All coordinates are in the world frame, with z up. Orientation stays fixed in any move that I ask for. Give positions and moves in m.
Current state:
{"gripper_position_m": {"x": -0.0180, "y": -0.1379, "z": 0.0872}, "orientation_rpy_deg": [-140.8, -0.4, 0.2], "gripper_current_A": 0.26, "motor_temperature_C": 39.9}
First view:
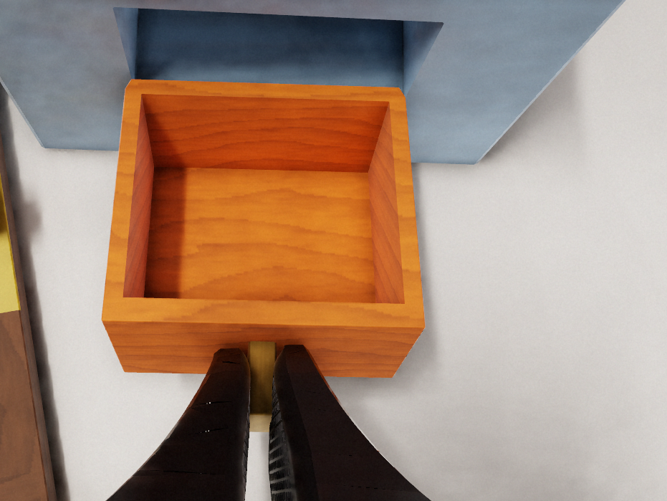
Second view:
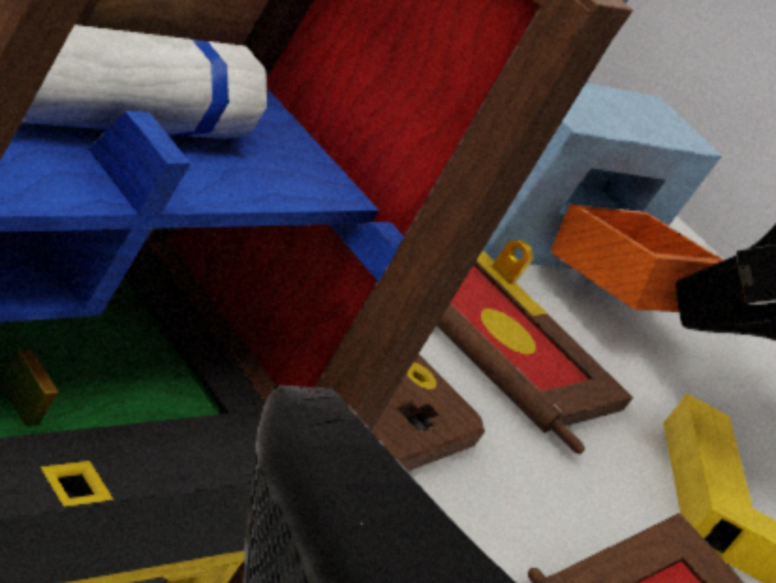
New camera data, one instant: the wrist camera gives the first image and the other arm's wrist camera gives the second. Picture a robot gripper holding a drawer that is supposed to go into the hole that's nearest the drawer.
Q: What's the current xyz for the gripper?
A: {"x": -0.0180, "y": -0.1379, "z": 0.0872}
